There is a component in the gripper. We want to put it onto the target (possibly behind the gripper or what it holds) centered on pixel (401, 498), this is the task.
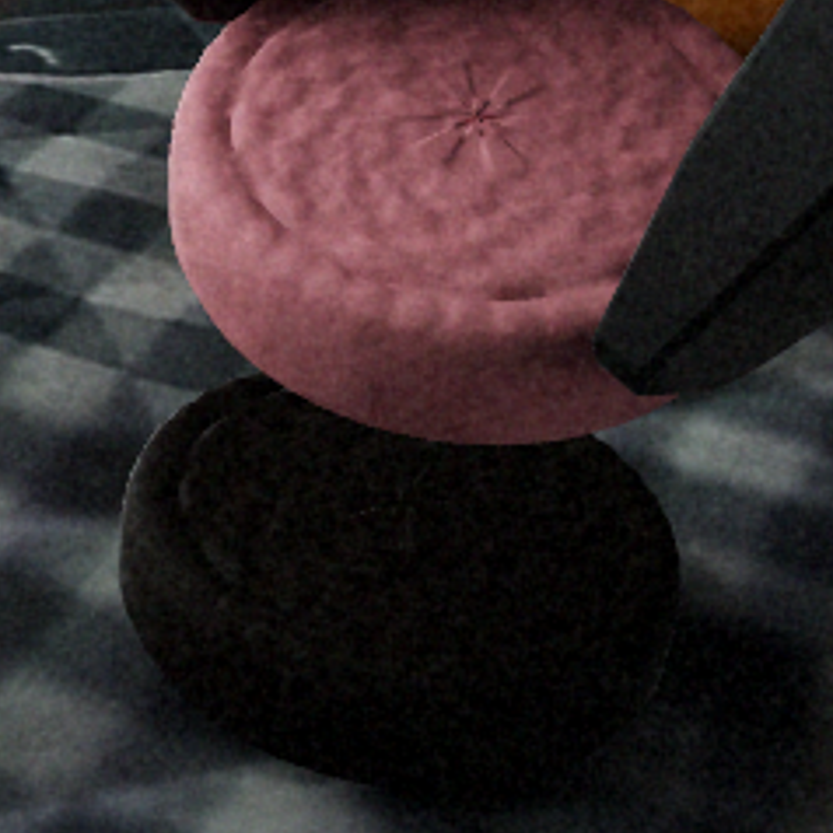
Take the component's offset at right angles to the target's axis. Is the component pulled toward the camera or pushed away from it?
pulled
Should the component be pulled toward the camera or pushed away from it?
pushed
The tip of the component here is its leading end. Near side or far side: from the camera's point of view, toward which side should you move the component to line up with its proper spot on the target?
Far side
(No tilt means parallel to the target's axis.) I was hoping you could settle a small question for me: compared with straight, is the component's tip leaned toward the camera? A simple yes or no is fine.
No
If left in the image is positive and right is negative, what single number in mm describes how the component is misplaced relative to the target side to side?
-1.0 mm
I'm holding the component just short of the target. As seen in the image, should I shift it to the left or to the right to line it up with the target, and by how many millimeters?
To the left, 1.0 mm
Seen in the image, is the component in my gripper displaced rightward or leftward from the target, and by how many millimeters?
Rightward, 1.0 mm
